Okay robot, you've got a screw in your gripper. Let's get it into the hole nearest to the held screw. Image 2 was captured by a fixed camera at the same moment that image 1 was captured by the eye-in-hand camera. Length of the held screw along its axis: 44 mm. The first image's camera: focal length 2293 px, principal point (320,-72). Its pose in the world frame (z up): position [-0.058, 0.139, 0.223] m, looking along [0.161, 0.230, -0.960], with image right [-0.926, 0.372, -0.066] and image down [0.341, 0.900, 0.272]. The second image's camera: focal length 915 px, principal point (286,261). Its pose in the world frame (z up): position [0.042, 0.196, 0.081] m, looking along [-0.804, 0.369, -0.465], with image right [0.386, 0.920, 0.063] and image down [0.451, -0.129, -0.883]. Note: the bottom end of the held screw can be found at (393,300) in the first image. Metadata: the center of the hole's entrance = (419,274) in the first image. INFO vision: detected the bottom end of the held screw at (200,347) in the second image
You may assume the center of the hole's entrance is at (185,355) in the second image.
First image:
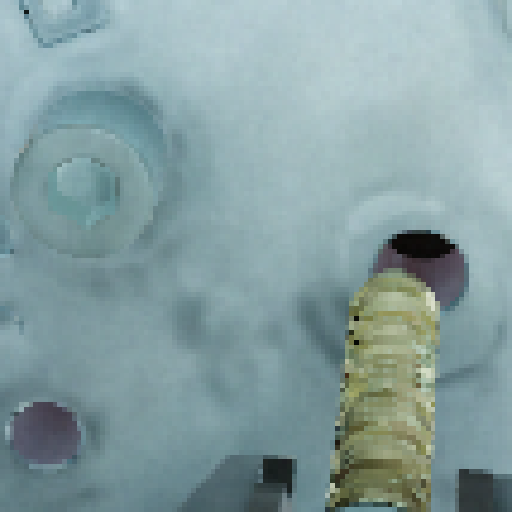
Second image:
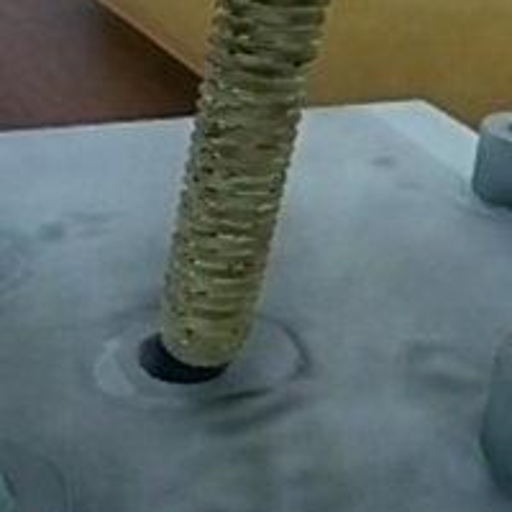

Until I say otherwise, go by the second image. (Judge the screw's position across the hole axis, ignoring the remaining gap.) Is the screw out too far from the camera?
No
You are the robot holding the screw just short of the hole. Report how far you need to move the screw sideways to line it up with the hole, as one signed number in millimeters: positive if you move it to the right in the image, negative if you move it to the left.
-1 mm
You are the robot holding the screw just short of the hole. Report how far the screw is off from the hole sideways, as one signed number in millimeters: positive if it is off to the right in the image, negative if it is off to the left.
+1 mm
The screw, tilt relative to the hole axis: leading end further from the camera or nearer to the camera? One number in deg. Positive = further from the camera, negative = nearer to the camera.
1
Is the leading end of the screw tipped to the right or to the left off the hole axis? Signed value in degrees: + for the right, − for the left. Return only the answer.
-9
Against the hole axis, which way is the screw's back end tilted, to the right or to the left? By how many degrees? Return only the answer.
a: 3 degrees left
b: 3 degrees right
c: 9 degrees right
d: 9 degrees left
c
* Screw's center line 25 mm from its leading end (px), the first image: (378,480)
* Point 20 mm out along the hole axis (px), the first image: (413,378)
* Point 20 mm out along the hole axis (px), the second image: (188,140)
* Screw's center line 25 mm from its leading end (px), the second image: (260,64)
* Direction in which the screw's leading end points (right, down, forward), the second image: [-0.22, 0.86, 0.46]
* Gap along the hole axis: 2 mm
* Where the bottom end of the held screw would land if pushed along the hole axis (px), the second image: (200,370)
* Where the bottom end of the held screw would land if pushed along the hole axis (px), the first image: (394,288)
